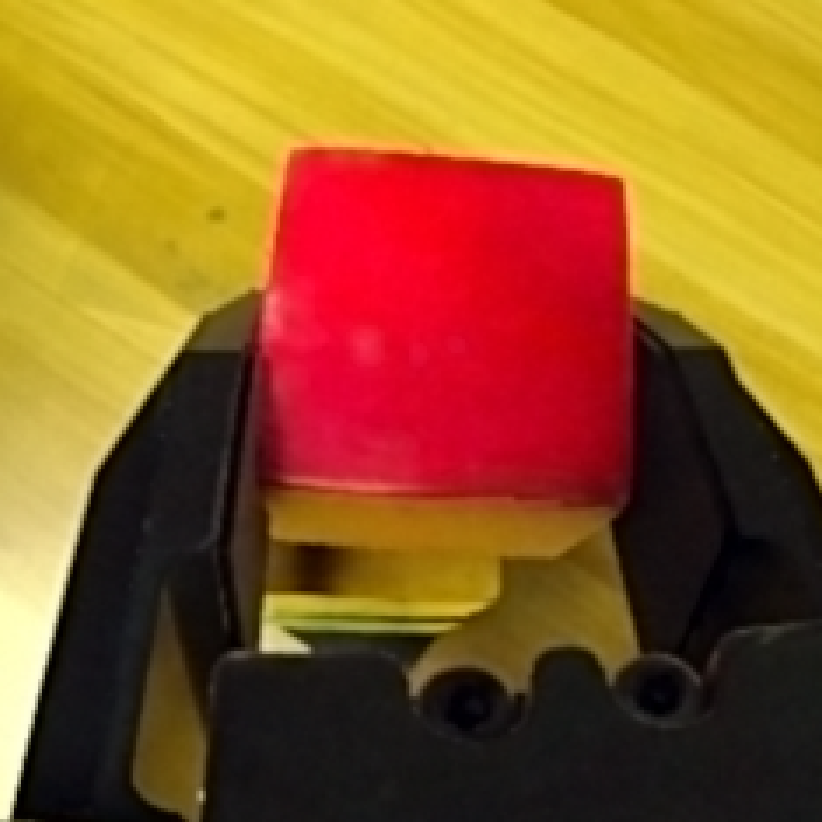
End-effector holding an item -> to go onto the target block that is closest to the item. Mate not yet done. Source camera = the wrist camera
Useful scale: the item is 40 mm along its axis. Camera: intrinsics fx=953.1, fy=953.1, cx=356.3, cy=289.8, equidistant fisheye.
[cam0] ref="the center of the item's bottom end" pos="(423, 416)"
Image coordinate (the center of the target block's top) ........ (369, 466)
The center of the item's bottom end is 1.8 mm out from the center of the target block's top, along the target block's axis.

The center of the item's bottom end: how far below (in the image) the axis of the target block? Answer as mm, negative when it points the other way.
-7.1
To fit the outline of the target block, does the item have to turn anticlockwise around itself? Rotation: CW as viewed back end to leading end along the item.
Yes
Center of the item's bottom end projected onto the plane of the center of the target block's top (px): (422, 419)
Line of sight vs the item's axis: 16 deg
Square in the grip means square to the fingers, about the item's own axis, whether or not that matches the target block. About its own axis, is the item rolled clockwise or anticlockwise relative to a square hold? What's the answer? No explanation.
Clockwise
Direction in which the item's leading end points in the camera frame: [-0.02, 0.38, 0.92]
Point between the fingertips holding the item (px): (425, 327)
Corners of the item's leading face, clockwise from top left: (301, 278), (561, 301), (553, 561), (270, 538)
